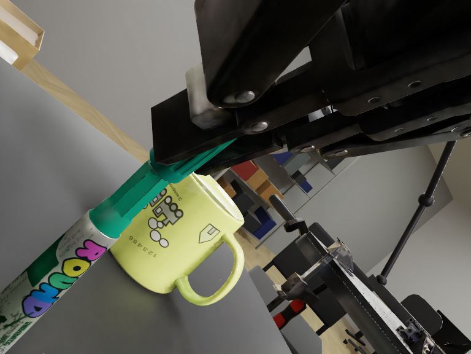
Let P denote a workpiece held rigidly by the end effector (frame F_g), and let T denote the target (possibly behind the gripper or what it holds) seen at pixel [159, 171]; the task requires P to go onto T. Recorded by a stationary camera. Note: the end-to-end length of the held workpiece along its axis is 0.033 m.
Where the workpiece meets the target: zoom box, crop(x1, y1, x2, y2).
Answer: crop(130, 120, 230, 220)
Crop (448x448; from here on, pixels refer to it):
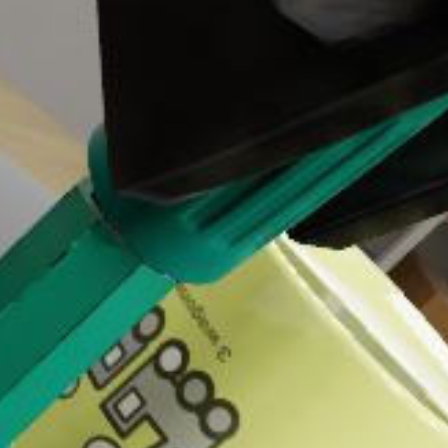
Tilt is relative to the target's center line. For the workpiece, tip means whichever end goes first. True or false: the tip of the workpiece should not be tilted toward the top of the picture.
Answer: True
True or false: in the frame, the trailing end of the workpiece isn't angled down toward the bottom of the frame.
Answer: False
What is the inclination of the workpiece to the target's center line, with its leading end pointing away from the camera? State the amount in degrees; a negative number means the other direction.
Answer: 21
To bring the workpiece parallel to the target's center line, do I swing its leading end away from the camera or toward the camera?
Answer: Toward
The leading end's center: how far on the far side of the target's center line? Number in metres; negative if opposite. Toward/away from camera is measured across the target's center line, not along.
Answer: 0.0004
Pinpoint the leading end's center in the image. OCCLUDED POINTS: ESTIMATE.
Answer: [162, 200]
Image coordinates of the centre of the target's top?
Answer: [132, 229]
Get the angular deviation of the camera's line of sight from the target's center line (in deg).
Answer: 76°
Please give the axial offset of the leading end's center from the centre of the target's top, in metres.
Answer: 0.0037 m
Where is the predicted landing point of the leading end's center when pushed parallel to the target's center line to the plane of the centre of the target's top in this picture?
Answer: [133, 228]
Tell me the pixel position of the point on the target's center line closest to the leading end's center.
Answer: [161, 200]
